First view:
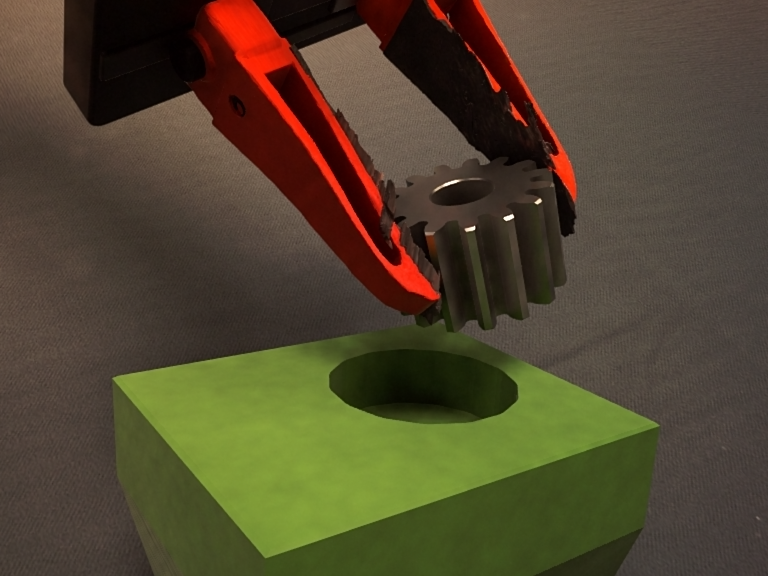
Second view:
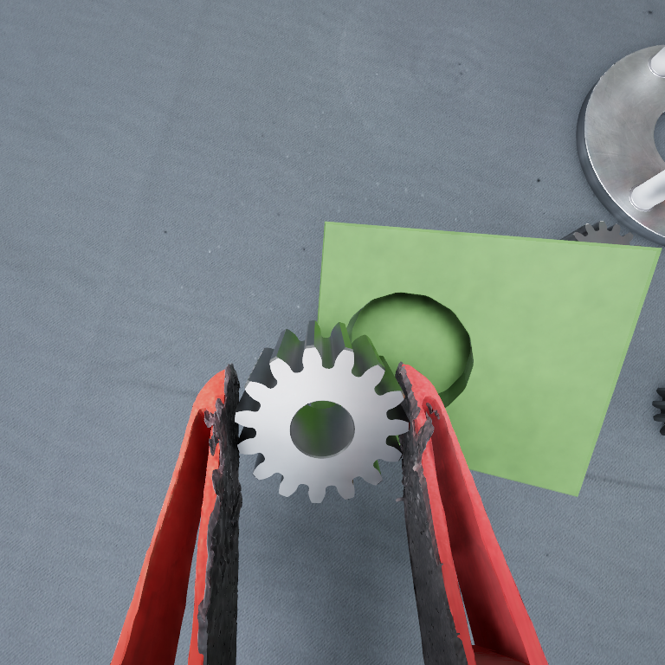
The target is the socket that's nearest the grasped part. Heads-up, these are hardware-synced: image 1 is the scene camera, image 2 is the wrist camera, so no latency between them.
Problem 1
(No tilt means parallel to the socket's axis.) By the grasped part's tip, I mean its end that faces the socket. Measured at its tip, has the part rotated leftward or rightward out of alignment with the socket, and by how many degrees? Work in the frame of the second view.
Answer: Leftward, 20°

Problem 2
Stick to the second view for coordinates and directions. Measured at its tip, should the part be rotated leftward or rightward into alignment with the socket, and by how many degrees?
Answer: Rightward, 20°

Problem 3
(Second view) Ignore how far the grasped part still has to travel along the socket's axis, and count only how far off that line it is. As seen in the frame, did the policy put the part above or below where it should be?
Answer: Below

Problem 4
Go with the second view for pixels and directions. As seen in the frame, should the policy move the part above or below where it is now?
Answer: Above

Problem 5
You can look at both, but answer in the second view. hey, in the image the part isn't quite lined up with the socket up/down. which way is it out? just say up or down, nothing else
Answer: down

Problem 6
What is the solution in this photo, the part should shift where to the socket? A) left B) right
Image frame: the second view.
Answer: B

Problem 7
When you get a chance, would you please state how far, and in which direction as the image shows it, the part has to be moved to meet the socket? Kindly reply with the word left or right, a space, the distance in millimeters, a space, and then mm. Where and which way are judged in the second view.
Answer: right 23 mm
